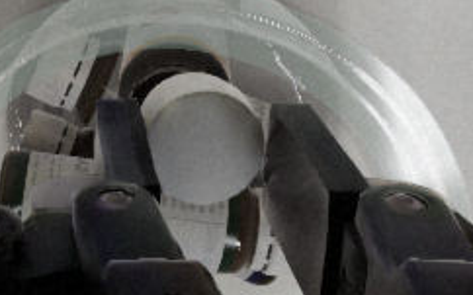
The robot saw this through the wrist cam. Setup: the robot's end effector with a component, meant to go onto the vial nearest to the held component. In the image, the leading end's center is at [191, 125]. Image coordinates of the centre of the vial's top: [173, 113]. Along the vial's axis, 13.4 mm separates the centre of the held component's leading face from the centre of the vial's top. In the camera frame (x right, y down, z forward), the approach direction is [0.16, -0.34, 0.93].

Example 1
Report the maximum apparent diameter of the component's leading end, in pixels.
111 px

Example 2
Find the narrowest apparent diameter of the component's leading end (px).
104 px

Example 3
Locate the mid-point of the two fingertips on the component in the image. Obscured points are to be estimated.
[193, 148]

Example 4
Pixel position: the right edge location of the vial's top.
[220, 113]

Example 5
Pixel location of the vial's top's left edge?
[128, 112]

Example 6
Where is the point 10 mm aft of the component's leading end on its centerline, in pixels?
[200, 142]

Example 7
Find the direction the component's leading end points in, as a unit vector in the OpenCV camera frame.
[0.02, -0.24, 0.97]

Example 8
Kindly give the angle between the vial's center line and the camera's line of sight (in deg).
23°

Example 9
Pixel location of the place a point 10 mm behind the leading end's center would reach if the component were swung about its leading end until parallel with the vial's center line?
[192, 148]

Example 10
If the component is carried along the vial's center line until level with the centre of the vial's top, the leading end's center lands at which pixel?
[191, 98]

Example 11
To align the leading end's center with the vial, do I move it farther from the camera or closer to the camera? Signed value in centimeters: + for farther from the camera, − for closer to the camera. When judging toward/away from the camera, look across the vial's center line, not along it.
+0.3

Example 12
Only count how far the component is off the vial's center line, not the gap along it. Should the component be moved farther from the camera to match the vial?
Yes

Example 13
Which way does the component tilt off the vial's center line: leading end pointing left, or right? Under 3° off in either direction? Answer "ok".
left

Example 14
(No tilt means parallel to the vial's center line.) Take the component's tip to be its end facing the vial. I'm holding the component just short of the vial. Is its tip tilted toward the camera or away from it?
Away from the camera.

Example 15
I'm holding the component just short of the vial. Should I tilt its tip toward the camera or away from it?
Toward the camera.
